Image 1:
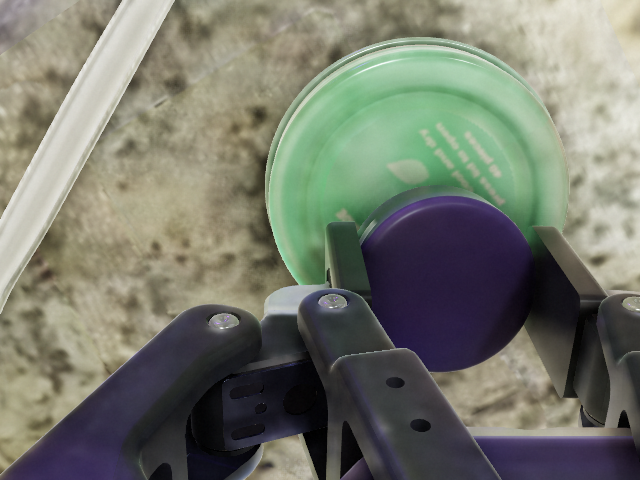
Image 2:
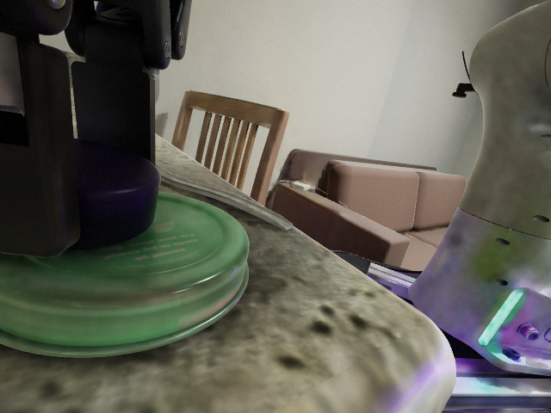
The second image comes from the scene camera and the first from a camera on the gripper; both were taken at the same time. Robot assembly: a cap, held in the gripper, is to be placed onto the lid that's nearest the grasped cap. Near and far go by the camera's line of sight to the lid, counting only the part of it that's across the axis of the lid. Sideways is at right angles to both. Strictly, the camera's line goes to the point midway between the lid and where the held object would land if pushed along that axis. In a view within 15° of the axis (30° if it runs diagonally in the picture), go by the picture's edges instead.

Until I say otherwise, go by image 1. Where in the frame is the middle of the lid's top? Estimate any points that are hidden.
(419, 205)
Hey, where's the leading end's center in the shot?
(432, 269)
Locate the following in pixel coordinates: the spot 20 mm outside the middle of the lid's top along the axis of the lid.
(430, 235)
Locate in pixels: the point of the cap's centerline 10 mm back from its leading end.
(441, 282)
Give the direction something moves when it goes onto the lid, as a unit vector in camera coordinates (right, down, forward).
[0.01, -0.35, 0.94]
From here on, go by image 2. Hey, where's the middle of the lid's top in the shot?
(135, 224)
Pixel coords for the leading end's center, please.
(76, 210)
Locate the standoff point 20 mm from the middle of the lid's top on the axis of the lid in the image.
(138, 158)
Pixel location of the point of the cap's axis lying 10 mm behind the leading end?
(78, 176)
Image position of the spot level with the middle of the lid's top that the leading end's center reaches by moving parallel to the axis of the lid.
(76, 220)
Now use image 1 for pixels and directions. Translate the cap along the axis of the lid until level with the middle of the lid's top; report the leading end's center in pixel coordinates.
(430, 263)
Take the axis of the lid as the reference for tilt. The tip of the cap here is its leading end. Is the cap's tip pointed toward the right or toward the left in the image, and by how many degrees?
Toward the left, 6°
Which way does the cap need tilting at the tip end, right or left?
Right
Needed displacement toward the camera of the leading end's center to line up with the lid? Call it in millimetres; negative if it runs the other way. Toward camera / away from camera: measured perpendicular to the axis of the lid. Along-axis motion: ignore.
14.7
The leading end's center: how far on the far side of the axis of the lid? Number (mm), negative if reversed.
14.7
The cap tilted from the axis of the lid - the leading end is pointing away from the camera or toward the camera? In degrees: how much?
4° away
